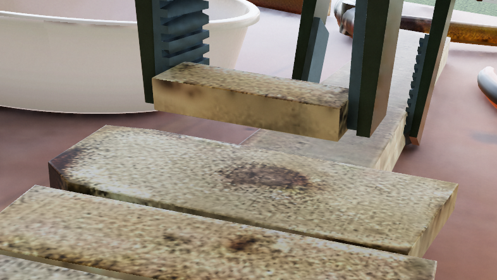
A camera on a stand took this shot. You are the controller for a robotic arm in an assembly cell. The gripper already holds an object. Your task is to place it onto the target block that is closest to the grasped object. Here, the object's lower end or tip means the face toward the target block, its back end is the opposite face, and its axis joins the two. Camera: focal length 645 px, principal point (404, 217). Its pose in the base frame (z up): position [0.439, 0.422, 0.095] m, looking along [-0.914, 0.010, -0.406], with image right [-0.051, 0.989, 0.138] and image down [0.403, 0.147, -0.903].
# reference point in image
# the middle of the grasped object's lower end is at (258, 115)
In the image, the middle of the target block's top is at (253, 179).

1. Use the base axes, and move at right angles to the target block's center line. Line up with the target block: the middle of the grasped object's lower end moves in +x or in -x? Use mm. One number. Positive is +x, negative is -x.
+8
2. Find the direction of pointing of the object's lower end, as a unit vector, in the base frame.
[-0.09, 0.03, -1.00]
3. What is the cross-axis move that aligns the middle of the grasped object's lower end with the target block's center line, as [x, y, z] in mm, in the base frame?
[8.3, 1.7, 0.0]
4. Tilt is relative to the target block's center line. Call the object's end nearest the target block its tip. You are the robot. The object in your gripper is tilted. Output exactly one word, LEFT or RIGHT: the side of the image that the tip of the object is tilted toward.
RIGHT
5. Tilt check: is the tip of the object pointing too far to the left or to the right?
right
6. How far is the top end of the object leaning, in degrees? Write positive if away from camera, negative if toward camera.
-4.6°
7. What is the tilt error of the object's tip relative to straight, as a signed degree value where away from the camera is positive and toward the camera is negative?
+4.6°
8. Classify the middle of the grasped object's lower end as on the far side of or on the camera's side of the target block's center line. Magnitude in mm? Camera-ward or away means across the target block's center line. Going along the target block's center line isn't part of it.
far side, 8 mm
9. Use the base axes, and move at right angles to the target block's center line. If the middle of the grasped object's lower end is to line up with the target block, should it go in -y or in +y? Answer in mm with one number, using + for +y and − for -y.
+2
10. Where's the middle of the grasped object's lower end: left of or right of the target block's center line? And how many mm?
0 mm
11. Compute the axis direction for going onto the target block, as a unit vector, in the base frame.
[0.00, 0.00, -1.00]
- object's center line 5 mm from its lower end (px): (257, 97)
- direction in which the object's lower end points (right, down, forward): [-0.10, 0.87, 0.49]
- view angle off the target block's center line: 68.0 degrees
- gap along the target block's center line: 15 mm
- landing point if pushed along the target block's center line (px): (255, 168)
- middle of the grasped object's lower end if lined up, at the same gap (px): (256, 125)
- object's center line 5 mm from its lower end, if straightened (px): (258, 97)
